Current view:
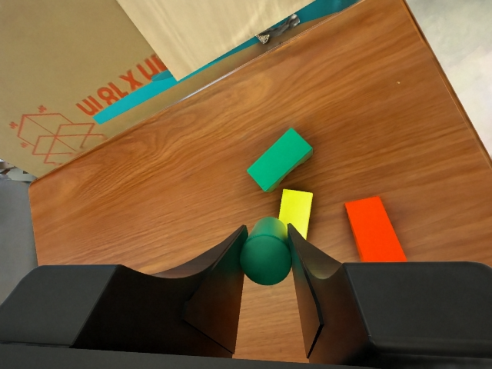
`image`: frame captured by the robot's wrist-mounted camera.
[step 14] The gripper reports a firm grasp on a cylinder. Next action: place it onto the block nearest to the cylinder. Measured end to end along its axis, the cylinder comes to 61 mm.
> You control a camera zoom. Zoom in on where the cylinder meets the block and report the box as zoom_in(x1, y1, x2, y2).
zoom_in(210, 160, 350, 300)
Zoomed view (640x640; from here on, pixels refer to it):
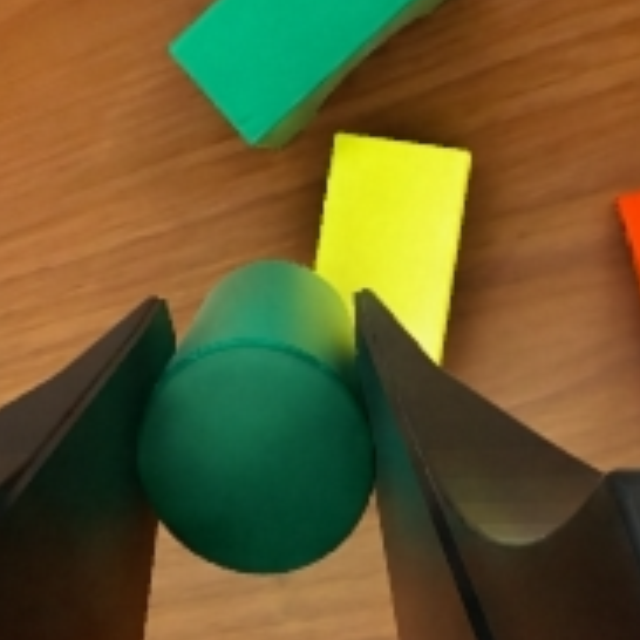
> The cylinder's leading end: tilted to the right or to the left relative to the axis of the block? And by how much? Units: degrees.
10 degrees left
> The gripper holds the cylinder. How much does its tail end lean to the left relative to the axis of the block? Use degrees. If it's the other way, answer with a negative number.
-10
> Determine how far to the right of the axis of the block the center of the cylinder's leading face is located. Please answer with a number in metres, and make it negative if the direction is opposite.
-0.017
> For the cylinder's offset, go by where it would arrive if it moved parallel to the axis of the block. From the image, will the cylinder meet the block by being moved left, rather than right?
No
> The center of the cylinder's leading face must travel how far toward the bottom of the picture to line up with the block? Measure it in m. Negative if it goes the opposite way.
-0.008
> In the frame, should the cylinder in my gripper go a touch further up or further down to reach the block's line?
up
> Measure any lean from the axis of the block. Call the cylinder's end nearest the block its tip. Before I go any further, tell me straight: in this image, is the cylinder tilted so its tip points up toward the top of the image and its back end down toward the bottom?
Yes
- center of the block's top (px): (380, 280)
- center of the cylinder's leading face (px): (274, 338)
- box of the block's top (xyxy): [292, 130, 472, 438]
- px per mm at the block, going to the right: 4.8
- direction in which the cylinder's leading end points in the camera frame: [0.15, -0.03, 0.99]
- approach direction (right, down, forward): [0.32, 0.06, 0.95]
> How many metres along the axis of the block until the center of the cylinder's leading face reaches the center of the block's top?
Can't tell exactly when looking along the axis: roughly 0.011 to 0.033 m. A side view would settle it.
